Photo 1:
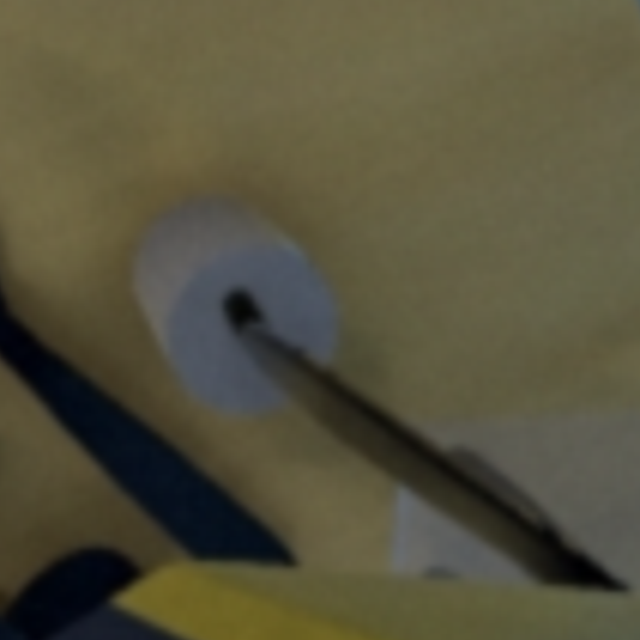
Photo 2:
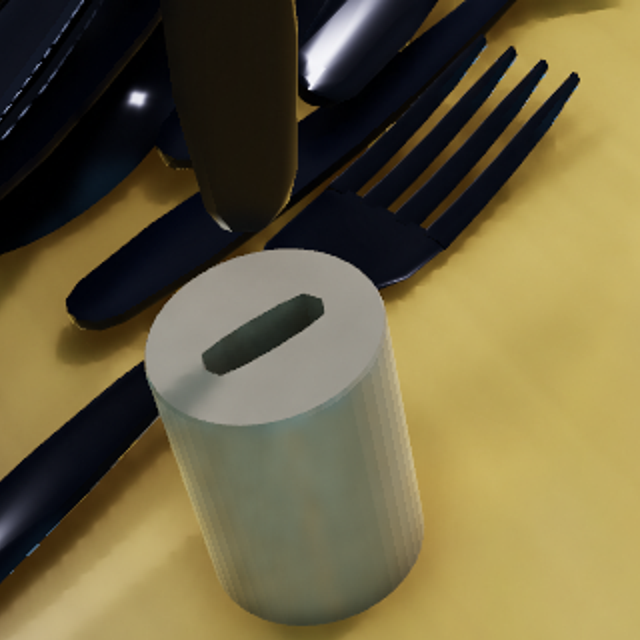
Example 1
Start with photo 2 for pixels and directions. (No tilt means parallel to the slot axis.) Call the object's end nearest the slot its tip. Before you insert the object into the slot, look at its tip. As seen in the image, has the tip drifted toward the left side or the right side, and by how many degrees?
The left side, 4 degrees
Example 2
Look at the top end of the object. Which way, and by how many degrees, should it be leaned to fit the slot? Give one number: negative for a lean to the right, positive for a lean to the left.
+4°
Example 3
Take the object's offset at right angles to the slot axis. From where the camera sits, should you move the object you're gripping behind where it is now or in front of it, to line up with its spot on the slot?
In front
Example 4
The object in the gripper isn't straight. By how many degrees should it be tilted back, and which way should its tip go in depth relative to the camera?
6°, tip toward the camera
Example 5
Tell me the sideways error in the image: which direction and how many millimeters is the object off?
Right, 2.5 mm
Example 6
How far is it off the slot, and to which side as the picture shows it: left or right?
2.5 mm to the right
